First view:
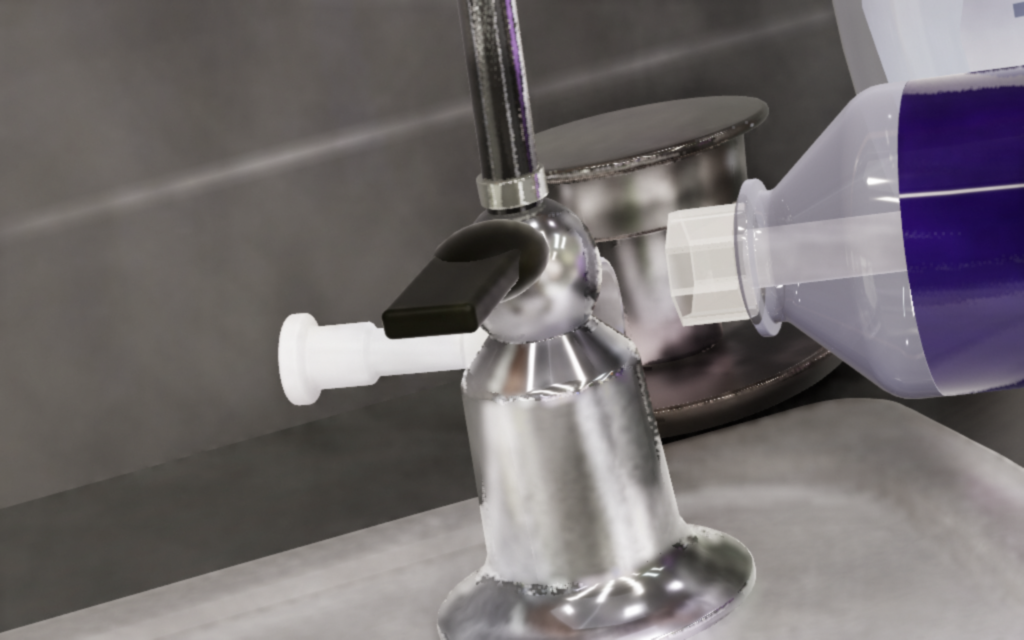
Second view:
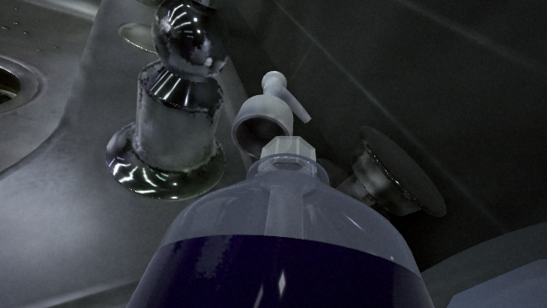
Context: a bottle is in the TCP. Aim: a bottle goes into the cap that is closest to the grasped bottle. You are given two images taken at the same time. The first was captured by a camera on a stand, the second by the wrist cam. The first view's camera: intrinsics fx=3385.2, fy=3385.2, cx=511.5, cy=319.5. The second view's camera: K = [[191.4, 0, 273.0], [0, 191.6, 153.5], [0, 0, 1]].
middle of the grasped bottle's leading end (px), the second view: (288, 156)
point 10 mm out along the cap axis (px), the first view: (672, 331)
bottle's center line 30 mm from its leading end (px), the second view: (282, 247)
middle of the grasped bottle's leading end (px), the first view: (681, 267)
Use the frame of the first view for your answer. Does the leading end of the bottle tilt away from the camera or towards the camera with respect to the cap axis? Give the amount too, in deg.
away, 1.1 degrees
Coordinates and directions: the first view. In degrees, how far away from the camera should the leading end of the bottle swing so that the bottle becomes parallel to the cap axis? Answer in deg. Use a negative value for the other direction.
-1.1
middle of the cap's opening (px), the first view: (608, 335)
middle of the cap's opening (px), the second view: (261, 138)
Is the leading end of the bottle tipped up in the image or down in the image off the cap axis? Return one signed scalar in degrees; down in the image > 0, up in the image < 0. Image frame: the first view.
2.6
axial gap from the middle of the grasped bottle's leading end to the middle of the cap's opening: 10.5 mm
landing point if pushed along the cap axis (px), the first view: (614, 272)
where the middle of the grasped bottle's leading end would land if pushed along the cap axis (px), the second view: (290, 136)
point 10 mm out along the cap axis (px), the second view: (256, 157)
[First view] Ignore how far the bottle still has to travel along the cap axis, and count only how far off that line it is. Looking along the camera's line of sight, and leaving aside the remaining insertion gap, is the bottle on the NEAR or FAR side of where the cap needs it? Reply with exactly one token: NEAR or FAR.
FAR
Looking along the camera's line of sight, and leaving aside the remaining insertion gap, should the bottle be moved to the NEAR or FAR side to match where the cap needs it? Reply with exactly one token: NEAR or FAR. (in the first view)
NEAR
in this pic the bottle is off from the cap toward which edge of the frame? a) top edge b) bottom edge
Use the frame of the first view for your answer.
a
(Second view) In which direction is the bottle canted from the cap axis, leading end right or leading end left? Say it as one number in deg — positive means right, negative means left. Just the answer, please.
-0.7
